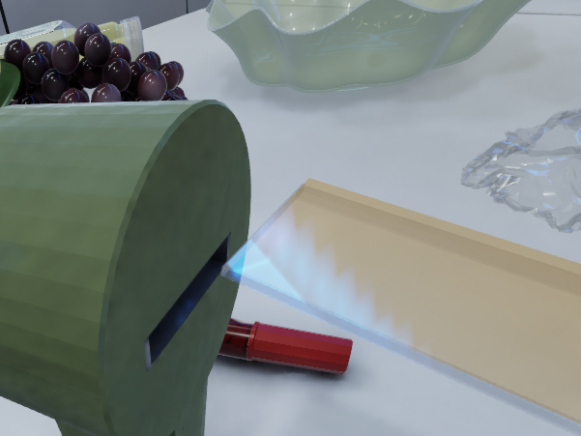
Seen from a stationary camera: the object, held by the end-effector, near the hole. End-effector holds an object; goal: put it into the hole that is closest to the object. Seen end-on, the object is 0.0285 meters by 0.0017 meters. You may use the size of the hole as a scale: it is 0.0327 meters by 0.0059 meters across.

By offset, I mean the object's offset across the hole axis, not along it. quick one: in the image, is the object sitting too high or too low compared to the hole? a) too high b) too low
a

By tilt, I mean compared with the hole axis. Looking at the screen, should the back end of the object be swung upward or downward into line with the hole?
upward

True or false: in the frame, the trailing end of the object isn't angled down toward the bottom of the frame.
False

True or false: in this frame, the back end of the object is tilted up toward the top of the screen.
False
